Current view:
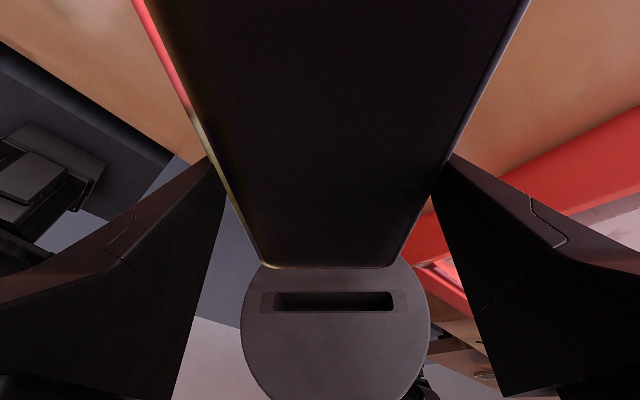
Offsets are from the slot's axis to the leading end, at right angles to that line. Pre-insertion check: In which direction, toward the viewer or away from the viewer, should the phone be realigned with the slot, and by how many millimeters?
Toward the viewer, 11.4 mm

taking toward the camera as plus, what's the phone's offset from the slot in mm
-11.4 mm

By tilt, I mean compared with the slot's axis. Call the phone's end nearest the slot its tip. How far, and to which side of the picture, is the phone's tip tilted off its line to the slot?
4° to the left

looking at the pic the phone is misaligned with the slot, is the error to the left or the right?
to the right

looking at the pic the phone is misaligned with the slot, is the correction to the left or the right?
to the left

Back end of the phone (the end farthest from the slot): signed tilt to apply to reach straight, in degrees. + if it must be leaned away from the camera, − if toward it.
7°

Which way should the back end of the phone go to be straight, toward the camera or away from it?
Away from the camera, by 7°.

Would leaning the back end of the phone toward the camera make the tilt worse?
Yes
